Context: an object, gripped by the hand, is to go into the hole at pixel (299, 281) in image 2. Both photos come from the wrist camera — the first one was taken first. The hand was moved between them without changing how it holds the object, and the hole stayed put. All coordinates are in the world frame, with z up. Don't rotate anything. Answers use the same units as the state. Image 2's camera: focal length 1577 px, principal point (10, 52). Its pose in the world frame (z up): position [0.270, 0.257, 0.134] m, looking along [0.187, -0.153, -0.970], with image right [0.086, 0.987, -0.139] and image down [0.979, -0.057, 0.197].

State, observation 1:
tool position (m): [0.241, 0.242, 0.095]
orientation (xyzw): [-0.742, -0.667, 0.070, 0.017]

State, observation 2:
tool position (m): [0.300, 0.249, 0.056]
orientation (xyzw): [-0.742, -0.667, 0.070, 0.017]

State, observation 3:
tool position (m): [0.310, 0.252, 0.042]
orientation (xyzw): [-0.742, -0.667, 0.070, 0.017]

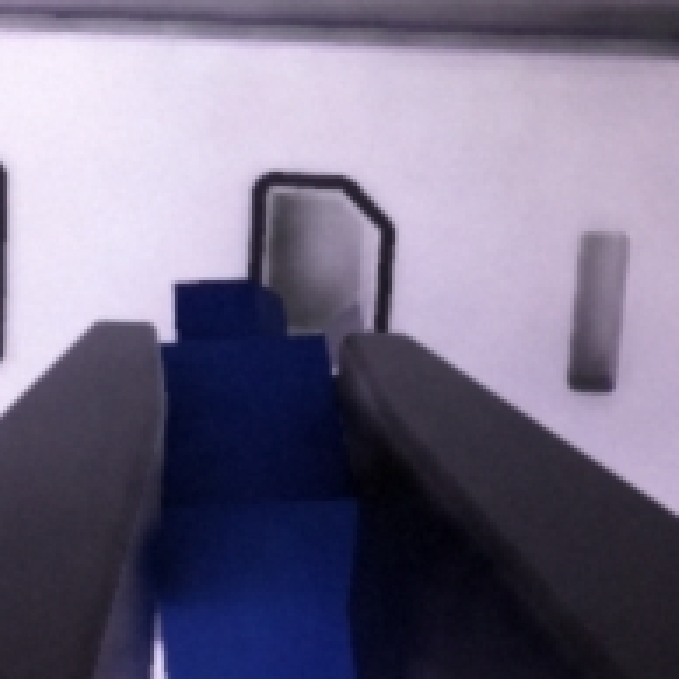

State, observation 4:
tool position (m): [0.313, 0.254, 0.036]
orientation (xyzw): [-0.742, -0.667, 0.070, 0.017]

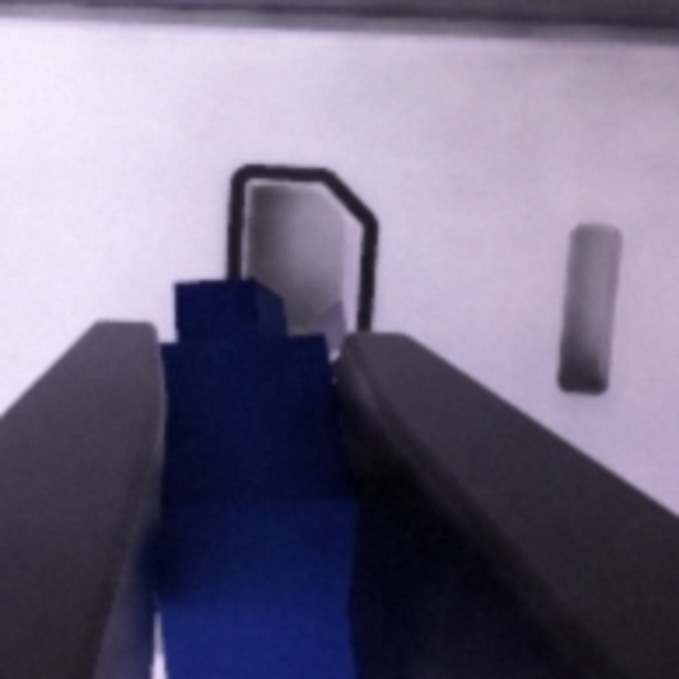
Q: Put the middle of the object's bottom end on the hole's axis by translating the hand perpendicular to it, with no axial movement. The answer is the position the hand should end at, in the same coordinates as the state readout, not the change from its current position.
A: [0.318, 0.260, 0.036]
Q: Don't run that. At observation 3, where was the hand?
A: [0.310, 0.252, 0.042]
